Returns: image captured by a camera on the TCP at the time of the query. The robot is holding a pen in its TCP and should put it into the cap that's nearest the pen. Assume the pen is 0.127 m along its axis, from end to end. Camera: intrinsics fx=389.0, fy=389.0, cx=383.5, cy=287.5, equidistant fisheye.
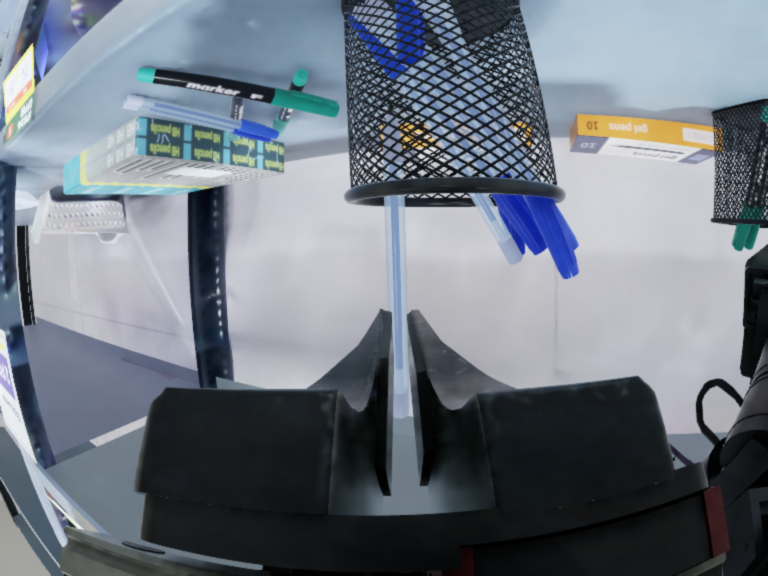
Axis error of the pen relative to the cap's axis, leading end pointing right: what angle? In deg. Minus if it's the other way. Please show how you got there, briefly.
Leading end at [390, 99]
50 mm back along its center line: [395, 230]
If it were straight, that would be at [393, 230]
The difference has a component of 1.7 px right
At about 2.71 px/mm, that's 1.7 / 2.71 = 0.6 mm
Its rear end leans asin(0.6 / 50) = 1° that way, so its leading end points left
Answer: -1
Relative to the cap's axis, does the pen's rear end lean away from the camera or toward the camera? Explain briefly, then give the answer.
If it were straight, the pen would be seen about 71° from end-on
It's seen about 74° from end-on
Its rear end leans 74 - 71 = 3° away from the camera, so its leading end points toward the camera
Answer: away
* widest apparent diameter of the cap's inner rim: 20 px
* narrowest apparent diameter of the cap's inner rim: 8 px
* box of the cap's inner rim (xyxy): [399, 57, 418, 64]
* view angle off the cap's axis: 66°
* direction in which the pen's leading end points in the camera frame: [-0.04, -0.98, -0.21]
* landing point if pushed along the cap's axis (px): [389, 60]
